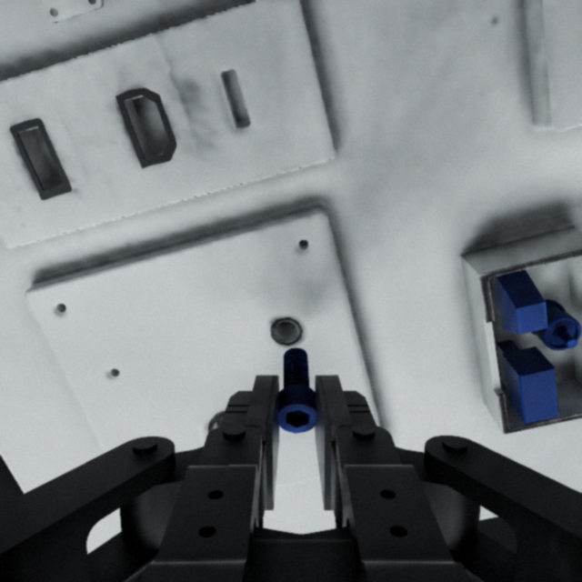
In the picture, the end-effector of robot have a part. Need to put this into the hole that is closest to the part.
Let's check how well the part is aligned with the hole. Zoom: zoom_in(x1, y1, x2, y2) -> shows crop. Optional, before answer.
zoom_in(240, 310, 370, 440)
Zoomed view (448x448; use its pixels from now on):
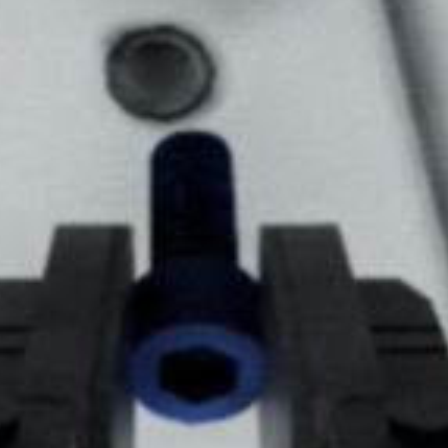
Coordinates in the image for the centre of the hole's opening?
(159, 74)
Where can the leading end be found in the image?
(190, 157)
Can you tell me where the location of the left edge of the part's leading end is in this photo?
(149, 157)
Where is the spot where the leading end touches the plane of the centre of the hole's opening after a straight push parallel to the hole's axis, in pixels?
(190, 88)
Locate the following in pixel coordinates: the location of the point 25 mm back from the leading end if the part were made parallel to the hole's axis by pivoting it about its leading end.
(192, 302)
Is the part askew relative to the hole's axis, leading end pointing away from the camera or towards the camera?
Towards
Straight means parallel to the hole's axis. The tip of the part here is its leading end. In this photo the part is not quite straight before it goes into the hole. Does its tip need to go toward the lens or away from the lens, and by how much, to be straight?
Away from the lens, 12°
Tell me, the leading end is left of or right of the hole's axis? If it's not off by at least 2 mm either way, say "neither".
Right
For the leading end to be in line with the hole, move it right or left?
Left
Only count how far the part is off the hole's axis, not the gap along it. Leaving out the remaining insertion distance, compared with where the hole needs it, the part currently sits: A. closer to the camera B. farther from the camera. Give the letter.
B
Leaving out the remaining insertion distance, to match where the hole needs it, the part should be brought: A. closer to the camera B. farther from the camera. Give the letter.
A
